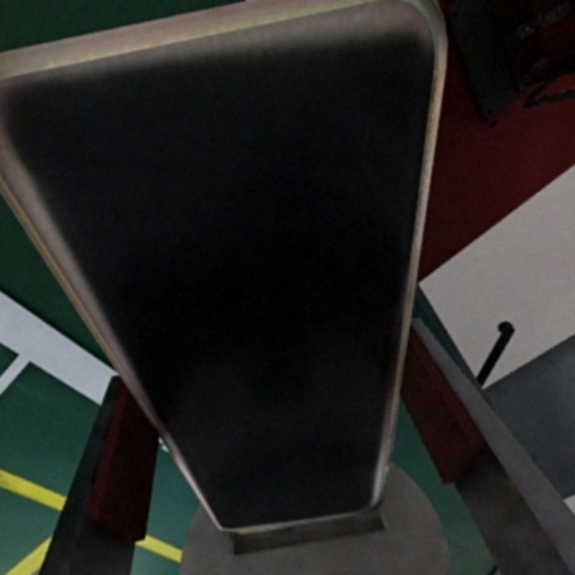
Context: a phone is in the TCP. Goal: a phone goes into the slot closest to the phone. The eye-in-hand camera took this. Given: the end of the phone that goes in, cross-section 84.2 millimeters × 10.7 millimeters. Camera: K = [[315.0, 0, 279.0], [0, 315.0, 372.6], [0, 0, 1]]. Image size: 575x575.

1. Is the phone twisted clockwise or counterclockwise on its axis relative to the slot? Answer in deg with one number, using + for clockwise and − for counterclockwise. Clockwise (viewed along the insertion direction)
0
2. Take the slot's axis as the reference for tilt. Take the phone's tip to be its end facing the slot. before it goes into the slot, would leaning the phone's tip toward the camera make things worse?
no
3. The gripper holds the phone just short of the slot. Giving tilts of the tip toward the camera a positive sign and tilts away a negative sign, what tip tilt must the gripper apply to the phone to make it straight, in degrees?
+8°
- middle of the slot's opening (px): [306, 531]
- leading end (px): [302, 515]
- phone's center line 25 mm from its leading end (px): [296, 492]
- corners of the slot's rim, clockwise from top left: [229, 533], [380, 506], [389, 528], [227, 556]
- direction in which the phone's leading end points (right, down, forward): [0.15, 0.75, 0.65]
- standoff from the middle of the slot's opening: 12.0 mm
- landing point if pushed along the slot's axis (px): [305, 528]
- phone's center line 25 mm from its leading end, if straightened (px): [295, 485]
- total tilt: 8°
